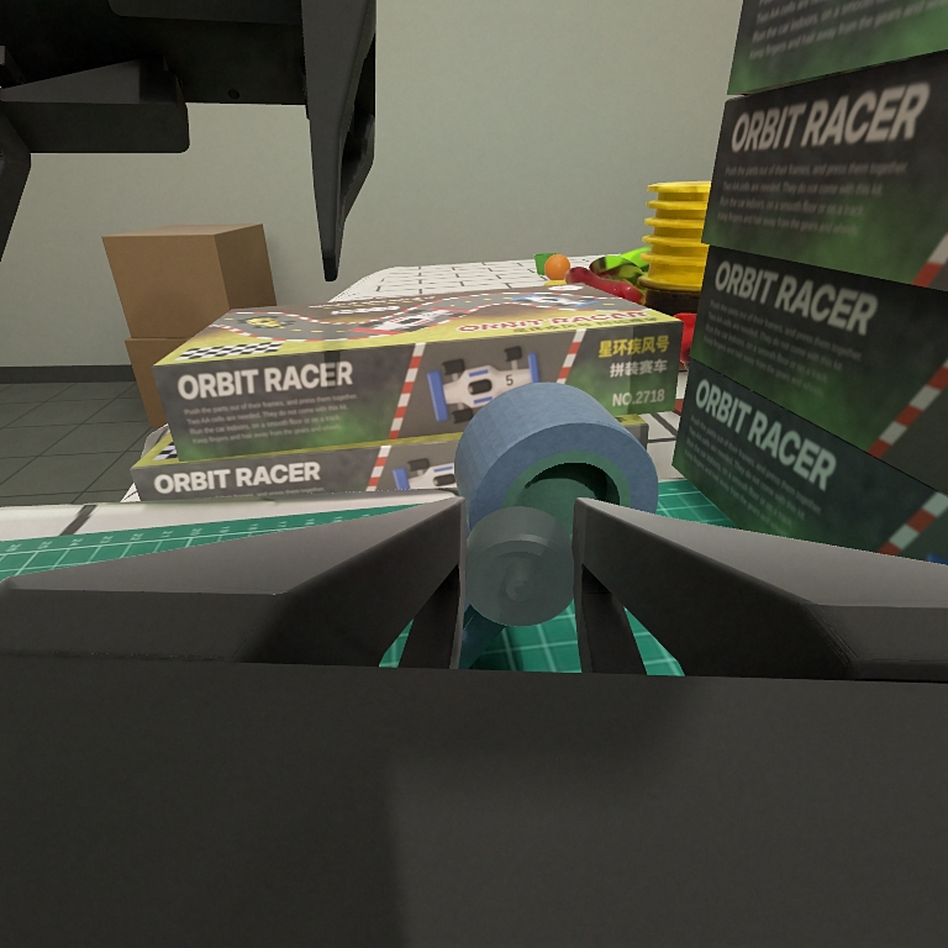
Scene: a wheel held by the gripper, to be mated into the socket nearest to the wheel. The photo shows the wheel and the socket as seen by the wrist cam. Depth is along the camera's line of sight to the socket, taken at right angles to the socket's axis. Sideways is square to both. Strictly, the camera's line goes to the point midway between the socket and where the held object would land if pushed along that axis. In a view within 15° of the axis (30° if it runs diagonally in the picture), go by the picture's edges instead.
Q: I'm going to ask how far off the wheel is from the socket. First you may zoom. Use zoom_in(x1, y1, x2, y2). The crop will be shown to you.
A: zoom_in(320, 370, 650, 700)
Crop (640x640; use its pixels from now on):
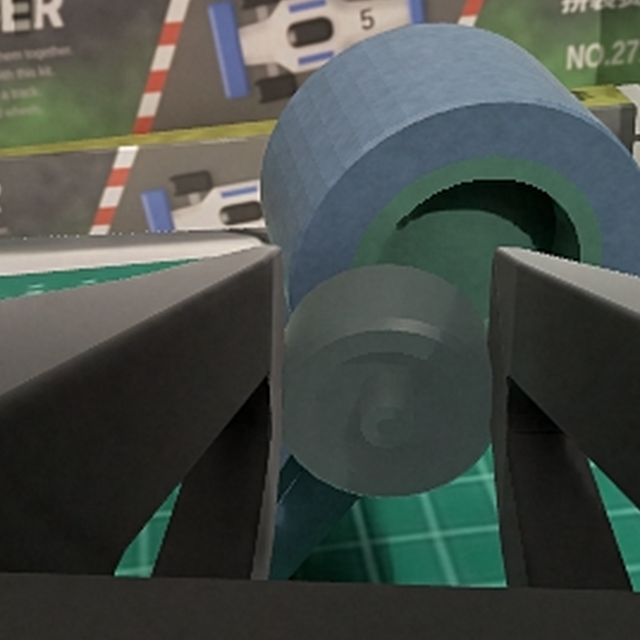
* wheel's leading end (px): [385, 349]
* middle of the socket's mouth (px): [477, 276]
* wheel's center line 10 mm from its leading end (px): [386, 410]
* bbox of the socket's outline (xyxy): [372, 179, 580, 364]
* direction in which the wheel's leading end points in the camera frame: [0.06, -0.45, 0.89]
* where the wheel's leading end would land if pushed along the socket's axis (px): [366, 302]
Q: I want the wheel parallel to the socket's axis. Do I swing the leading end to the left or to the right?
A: left
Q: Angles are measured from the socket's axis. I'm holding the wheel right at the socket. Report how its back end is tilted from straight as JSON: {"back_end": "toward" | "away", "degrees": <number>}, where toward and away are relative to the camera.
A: {"back_end": "toward", "degrees": 6}
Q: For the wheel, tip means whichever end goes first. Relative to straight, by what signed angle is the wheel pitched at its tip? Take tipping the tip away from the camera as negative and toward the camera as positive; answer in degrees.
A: -6°
